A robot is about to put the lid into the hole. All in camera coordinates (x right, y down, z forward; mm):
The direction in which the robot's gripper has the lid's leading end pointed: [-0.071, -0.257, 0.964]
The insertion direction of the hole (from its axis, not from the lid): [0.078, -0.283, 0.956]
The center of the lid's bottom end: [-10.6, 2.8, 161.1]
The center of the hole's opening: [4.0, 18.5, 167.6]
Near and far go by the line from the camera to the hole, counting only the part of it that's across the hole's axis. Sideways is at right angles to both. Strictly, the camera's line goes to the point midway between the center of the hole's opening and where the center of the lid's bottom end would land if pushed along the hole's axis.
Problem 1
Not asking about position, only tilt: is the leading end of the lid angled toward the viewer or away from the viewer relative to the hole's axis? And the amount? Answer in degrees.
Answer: Away, 4 degrees
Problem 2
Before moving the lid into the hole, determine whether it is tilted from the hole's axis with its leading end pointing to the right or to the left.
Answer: Left
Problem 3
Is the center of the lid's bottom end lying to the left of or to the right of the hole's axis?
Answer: Left
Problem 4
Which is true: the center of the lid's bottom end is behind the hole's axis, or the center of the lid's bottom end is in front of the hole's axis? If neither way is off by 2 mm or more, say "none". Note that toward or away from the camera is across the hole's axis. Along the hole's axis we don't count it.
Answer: In front
